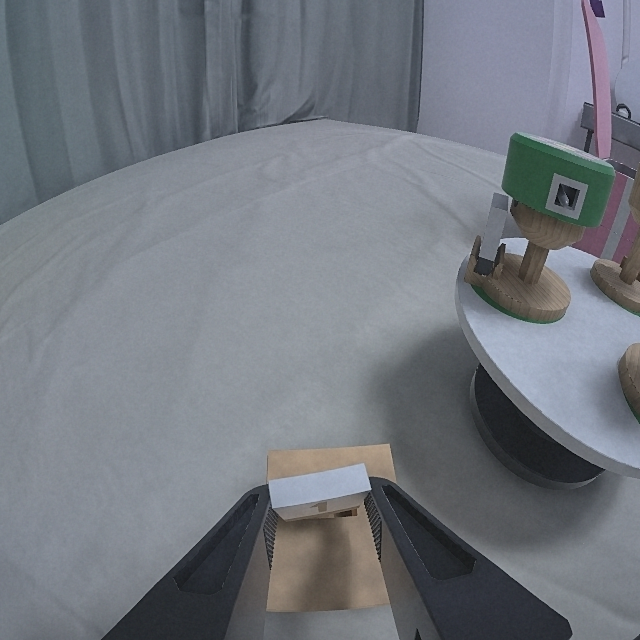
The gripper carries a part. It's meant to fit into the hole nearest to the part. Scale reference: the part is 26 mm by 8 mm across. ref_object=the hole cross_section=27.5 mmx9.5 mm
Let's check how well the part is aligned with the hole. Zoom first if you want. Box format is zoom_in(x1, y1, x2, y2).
zoom_in(250, 420, 390, 560)
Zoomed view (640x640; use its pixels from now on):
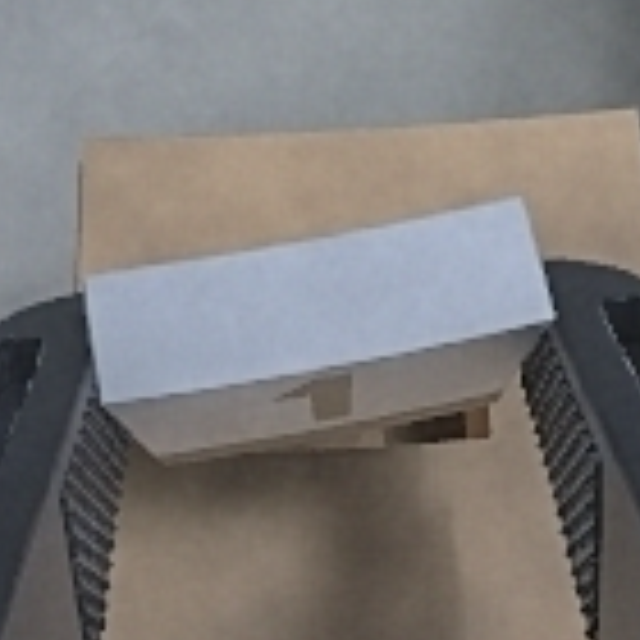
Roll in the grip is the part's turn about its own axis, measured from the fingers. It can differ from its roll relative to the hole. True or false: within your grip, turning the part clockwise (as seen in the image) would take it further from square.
False
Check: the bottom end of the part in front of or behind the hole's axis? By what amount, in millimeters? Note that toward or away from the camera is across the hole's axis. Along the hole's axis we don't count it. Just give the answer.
1.5 mm in front
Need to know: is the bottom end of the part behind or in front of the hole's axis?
In front
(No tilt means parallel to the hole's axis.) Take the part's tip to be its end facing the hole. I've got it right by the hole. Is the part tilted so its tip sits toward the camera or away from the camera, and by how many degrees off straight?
Tip away from the camera, 9°
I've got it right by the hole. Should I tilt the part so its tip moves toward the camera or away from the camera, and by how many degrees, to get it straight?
Tip toward the camera, 9°
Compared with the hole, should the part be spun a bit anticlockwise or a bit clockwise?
clockwise
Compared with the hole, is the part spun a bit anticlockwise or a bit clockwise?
anticlockwise
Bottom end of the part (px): [322, 392]
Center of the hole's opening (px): [317, 396]
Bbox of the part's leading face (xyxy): [150, 313, 495, 466]
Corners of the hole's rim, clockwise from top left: [147, 347], [480, 332], [492, 438], [147, 454]
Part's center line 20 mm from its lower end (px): [319, 348]
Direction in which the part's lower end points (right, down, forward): [0.01, 0.65, 0.76]
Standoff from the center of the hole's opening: 5.8 mm
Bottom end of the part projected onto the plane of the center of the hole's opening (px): [323, 412]
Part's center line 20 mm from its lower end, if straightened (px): [319, 304]
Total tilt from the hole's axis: 9°
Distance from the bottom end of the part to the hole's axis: 1.6 mm
